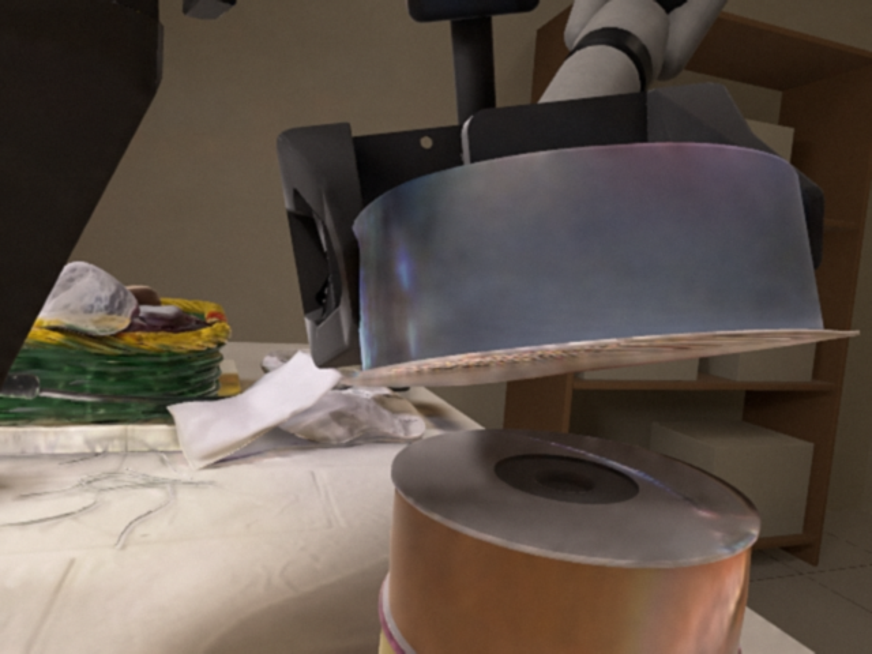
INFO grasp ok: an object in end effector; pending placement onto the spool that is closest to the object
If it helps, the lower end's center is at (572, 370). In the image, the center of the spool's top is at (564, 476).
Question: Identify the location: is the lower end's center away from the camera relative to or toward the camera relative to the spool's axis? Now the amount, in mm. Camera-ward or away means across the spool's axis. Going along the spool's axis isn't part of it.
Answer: 3.8 mm toward
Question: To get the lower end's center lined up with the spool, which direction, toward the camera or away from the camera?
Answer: Away
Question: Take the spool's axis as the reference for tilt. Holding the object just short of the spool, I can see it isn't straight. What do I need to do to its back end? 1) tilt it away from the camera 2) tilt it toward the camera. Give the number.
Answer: 2
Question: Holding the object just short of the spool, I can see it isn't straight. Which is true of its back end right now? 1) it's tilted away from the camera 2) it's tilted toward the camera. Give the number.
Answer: 1
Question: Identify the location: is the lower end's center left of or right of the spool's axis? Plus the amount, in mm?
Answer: 0.5 mm left
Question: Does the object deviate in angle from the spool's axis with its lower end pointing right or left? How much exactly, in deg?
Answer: 12 degrees right
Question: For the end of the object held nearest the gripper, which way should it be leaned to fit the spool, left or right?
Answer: right
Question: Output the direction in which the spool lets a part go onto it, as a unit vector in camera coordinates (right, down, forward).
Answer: [-0.07, 0.99, 0.09]
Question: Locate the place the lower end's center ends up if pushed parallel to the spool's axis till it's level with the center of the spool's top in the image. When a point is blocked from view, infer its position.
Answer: (561, 482)
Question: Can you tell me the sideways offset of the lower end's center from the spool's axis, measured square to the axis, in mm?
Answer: 3.8
